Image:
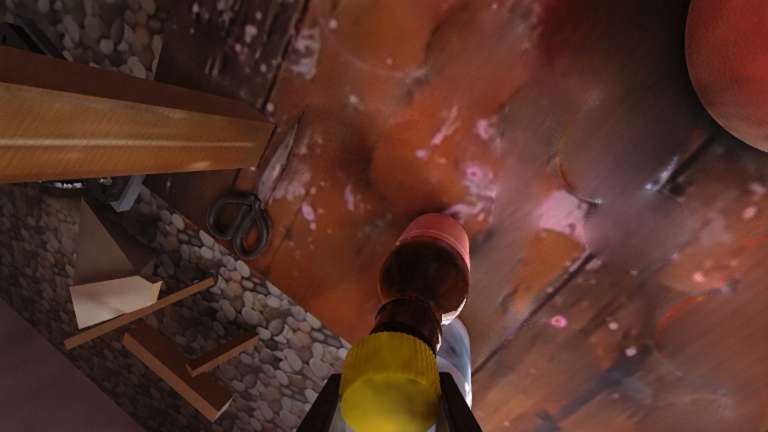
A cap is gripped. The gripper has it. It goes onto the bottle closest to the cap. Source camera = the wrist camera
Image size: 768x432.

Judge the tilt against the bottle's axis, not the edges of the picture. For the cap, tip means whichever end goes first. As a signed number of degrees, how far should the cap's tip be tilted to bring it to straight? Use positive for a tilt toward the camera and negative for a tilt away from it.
-5°

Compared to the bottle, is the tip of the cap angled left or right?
Left.

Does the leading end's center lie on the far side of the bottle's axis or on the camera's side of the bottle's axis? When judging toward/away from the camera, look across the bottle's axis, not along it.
Far side

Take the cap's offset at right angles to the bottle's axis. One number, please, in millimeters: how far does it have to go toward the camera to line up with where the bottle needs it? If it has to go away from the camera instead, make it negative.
+2 mm

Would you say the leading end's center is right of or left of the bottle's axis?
Left

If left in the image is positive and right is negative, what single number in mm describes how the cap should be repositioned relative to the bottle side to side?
-2 mm

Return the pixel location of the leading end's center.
(390, 366)

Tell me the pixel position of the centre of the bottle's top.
(399, 353)

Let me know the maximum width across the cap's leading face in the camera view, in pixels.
93 px

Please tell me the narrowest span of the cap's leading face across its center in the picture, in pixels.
67 px

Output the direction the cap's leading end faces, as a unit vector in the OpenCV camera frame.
[0.03, -0.38, 0.93]

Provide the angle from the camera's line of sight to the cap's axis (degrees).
51 degrees

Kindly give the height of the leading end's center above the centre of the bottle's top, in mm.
5 mm

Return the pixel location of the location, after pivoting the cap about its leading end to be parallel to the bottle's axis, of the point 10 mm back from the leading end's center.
(381, 391)
